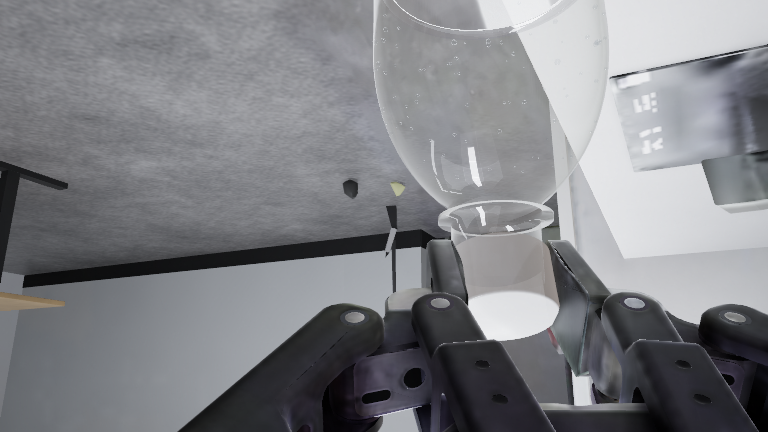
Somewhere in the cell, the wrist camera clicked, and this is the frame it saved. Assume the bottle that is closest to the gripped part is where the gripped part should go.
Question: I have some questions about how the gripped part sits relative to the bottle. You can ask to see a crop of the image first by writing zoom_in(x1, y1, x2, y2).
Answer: zoom_in(380, 160, 590, 370)
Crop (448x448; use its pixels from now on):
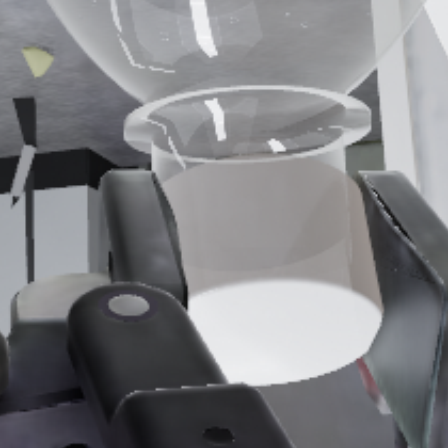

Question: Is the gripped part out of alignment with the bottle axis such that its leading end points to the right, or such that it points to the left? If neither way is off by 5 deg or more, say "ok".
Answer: ok

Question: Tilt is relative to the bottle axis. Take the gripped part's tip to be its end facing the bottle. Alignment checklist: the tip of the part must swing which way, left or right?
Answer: right

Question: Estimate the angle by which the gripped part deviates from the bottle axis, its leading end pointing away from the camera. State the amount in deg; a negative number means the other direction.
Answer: 19

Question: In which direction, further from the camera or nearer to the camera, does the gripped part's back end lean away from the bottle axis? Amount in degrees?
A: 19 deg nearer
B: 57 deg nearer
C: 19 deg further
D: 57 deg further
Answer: A

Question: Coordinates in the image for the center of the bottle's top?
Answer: (245,136)

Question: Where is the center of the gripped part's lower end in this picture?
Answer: (249,216)

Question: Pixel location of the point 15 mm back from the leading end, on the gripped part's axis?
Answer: (262,318)

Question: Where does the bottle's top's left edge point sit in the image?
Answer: (123,142)

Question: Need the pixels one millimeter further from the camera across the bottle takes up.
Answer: 1.9

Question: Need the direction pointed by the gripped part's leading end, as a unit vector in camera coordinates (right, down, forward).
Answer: [0.00, -0.81, 0.59]

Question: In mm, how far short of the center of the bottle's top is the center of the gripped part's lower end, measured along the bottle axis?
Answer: 11.2 mm

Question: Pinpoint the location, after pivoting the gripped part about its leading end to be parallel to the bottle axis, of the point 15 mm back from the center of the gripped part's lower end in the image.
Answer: (255,330)

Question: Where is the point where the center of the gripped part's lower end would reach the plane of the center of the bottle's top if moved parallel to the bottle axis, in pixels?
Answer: (245,135)
